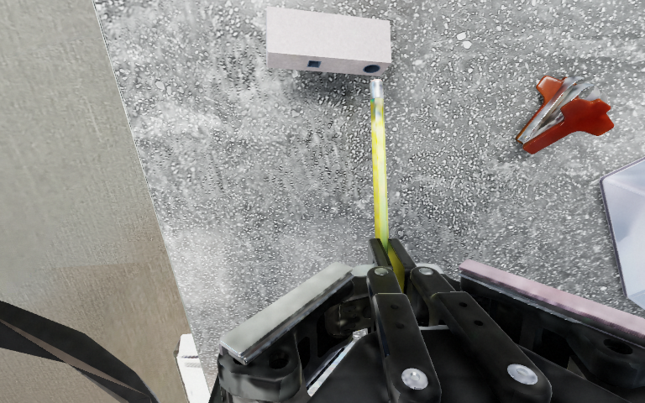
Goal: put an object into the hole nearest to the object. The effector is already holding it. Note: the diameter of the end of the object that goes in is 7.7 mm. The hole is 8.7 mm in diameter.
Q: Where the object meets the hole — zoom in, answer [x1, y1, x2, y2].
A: [320, 50, 420, 150]
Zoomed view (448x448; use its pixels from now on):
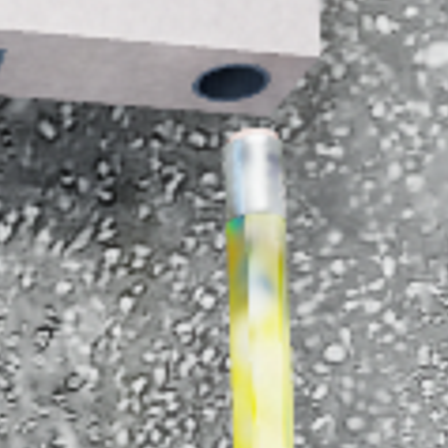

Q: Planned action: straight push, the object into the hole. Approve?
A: Not yet. Move the object 2.1 mm left and 2.0 mm away from the camera. Then guide it straight in.
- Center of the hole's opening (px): (231, 83)
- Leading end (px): (250, 136)
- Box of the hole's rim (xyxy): [197, 66, 264, 99]
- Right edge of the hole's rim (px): (264, 79)
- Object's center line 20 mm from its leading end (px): (255, 288)
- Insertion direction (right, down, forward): [-0.03, -1.00, 0.07]
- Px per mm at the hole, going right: 7.7
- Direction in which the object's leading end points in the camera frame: [-0.02, -1.00, 0.05]
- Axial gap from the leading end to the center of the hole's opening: 8.4 mm
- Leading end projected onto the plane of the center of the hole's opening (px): (247, 73)
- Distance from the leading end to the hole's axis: 2.9 mm
